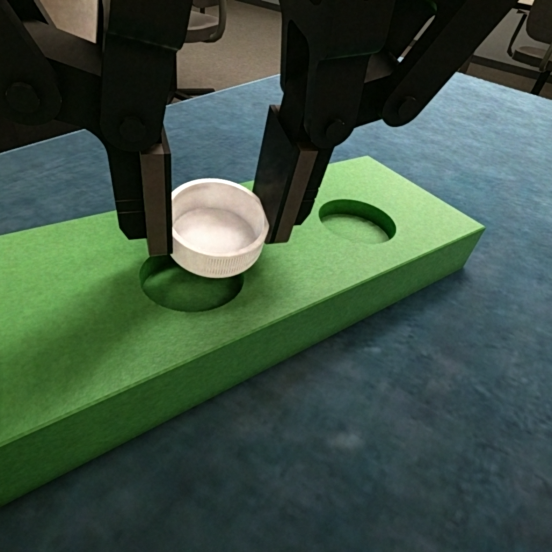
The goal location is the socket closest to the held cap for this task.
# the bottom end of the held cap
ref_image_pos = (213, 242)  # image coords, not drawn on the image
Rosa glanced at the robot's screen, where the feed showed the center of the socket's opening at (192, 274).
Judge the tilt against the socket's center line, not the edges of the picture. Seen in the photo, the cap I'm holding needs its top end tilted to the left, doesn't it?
Yes
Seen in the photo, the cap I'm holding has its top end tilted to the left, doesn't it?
No
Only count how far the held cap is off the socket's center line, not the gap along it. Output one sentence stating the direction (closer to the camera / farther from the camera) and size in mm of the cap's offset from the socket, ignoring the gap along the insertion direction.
The cap is 9.4 mm farther from the camera.
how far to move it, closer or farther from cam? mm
closer, 9.4 mm
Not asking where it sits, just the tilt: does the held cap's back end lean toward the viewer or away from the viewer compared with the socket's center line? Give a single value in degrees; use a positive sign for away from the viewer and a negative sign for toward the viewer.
-13.2
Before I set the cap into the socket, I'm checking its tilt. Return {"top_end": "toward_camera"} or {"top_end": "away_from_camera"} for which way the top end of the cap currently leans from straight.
{"top_end": "toward_camera"}
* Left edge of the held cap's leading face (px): (166, 238)
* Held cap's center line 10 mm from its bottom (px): (216, 221)
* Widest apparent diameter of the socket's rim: 105 px
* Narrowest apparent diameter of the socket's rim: 69 px
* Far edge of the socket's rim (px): (194, 243)
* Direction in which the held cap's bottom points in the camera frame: [-0.21, 0.57, 0.79]
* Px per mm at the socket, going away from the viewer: 2.1
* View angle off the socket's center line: 48.4 deg
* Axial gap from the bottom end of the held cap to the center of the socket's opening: 0.0062 m
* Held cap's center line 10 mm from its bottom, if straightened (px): (215, 216)
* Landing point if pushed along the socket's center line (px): (213, 256)
